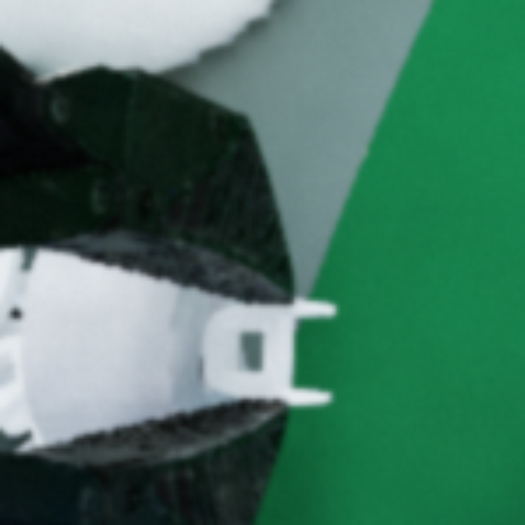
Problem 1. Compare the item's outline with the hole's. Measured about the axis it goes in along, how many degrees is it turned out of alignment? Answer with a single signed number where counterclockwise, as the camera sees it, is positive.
+18 degrees
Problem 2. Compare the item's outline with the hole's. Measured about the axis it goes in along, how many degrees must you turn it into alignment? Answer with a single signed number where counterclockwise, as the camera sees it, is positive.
-18 degrees
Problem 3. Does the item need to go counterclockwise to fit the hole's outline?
No
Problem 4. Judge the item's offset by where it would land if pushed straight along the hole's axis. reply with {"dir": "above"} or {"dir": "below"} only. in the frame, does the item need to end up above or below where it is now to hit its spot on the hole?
{"dir": "above"}
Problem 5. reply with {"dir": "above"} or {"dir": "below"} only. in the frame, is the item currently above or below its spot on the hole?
{"dir": "below"}
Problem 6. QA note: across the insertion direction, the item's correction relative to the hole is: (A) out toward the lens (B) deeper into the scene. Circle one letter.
B
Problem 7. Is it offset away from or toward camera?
Toward
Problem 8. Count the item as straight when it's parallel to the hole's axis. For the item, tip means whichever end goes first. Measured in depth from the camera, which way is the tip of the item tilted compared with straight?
Away from the camera
